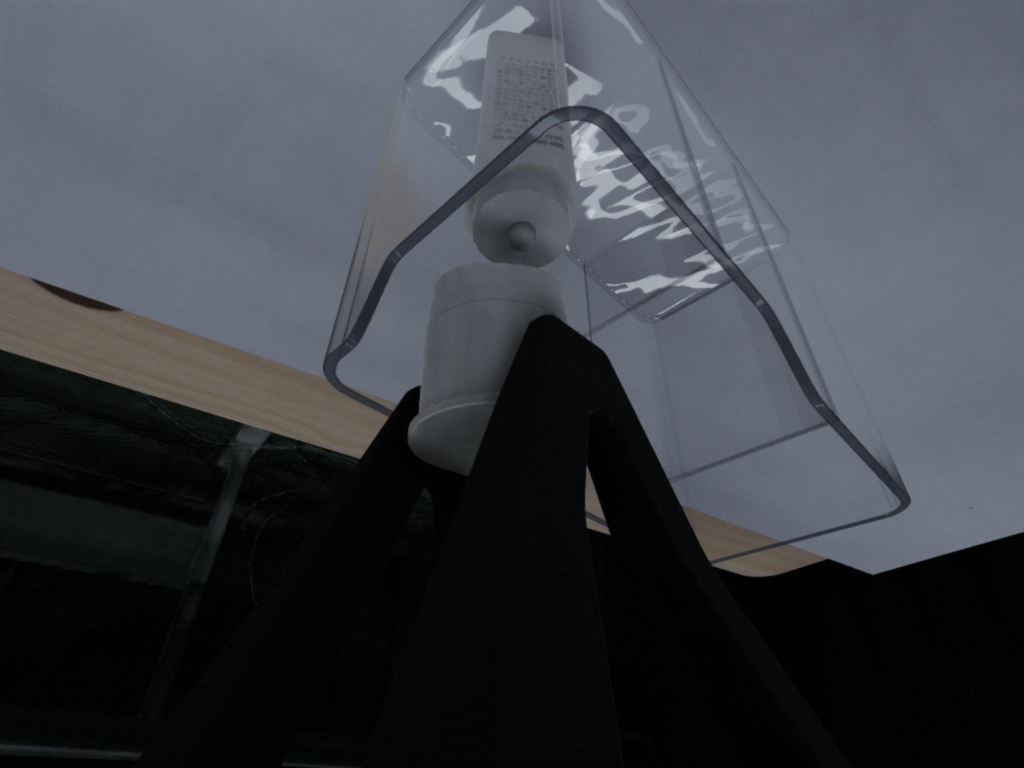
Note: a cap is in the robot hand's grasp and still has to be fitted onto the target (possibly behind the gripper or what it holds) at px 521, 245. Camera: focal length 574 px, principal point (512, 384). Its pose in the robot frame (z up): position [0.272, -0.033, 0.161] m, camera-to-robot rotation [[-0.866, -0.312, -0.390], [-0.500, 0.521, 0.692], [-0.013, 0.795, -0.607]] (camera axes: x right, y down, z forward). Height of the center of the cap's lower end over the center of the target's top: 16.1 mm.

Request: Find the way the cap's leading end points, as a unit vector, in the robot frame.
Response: [0.08, -0.09, -0.99]
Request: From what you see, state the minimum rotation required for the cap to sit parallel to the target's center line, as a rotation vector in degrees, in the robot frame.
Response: [5, 5, 0]
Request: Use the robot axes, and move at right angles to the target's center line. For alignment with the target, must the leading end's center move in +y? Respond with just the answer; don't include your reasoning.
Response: no
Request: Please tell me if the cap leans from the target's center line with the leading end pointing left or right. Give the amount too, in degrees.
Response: left, 2 degrees
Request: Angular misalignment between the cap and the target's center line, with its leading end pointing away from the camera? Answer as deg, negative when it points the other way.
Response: -7
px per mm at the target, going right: 5.3
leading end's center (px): (497, 307)
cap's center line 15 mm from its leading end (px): (497, 381)
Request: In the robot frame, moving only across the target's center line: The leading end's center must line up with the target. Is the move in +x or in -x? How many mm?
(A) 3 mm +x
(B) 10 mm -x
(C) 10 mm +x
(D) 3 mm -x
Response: D
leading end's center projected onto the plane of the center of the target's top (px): (499, 247)
